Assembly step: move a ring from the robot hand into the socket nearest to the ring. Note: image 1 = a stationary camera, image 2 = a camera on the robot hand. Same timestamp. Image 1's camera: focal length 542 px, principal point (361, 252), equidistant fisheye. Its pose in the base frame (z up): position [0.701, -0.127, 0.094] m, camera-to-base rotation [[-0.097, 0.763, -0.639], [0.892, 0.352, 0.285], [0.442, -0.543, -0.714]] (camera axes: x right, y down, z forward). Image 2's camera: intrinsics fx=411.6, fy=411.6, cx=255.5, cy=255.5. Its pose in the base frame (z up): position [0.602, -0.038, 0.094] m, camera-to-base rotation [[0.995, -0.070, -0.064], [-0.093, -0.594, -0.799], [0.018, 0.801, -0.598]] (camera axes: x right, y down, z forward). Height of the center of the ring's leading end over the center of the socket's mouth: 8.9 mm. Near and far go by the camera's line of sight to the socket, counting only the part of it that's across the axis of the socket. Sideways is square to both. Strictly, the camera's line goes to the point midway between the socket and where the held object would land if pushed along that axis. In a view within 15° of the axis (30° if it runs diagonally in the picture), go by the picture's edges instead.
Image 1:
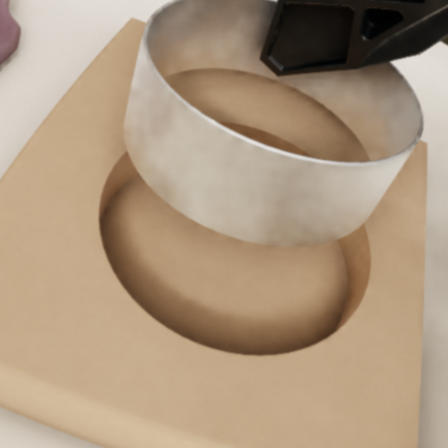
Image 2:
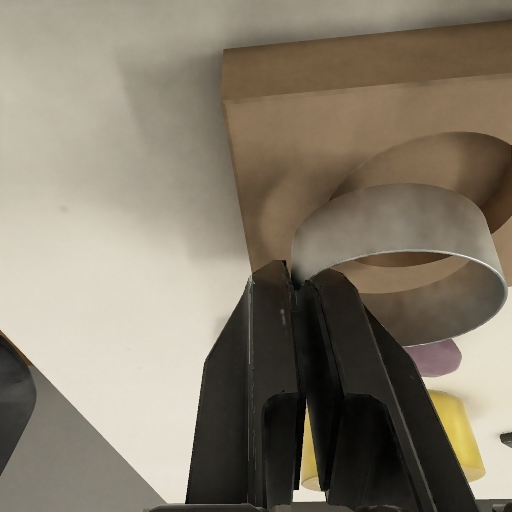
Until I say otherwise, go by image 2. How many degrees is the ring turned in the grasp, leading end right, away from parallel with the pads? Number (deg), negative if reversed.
4

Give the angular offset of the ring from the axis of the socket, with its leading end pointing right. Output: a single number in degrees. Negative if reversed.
5

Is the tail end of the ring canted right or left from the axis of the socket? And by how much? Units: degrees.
left, 5°

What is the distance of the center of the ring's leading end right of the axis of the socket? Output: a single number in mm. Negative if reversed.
-11.0

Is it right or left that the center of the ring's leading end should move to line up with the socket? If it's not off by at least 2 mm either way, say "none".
right
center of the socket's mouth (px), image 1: (242, 222)
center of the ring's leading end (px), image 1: (257, 142)
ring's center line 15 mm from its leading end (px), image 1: (286, 74)
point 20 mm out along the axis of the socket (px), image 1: (281, 143)
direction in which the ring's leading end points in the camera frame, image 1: [-0.42, 0.62, 0.66]
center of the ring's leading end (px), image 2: (384, 248)
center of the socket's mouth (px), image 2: (420, 212)
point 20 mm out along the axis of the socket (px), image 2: (442, 275)
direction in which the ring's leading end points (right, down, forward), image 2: [0.07, -0.82, 0.57]
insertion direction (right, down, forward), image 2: [-0.02, -0.80, 0.60]
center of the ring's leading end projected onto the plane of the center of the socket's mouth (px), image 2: (377, 222)
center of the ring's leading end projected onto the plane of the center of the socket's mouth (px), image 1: (242, 175)

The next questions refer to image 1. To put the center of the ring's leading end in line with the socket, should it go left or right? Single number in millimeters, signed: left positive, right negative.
-3.6

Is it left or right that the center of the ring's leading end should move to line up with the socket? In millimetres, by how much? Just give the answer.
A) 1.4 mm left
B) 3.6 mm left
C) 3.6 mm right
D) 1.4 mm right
C

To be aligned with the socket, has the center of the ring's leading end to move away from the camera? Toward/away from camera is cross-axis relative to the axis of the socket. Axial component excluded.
no

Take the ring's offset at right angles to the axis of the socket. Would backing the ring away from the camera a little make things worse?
Yes
